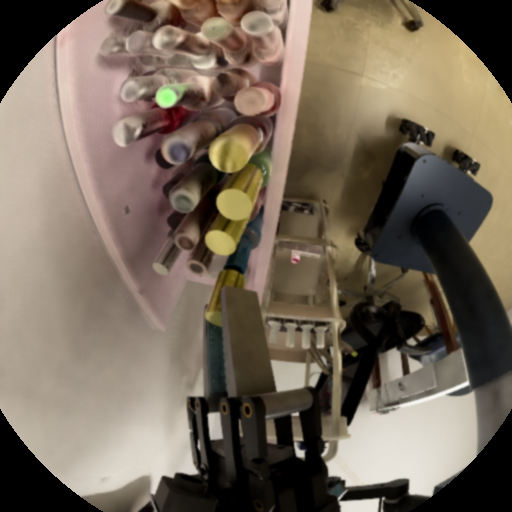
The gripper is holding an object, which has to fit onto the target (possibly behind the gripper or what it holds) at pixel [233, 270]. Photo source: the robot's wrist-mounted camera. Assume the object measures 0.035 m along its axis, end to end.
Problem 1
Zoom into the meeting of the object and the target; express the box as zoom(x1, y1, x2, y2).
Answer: zoom(180, 250, 280, 350)
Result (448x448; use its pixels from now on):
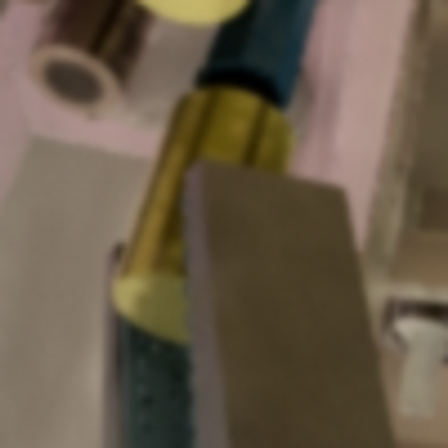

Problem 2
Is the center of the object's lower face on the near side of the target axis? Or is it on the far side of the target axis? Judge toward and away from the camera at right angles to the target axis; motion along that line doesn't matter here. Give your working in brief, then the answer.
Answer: Leading end at (231, 130), target at (241, 93)
Gap along the axis ≈ 3.7 mm
Pushed straight on, it lands at (237, 113)
Its miss has a component of 19.7 px to the far side
Scale that way ≈ 3.74 px/mm
Offset = 19.7 / 3.74 = 5.3 mm
Answer: far side

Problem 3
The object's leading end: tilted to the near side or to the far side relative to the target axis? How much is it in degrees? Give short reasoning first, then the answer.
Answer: Leading end at (231, 130)
30 mm back along its center line: (188, 284)
If it were straight, that would be at (184, 288)
The difference has a component of 5.1 px to the near side
At about 3.0 px/mm, that's 5.1 / 3.0 = 1.7 mm
Its rear end leans asin(1.7 / 30) = 3° that way, so its leading end points to the far side
Answer: 3° to the far side

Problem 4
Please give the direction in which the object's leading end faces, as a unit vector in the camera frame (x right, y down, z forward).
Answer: [0.13, -0.66, 0.73]

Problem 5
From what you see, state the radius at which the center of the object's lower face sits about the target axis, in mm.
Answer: 5.3
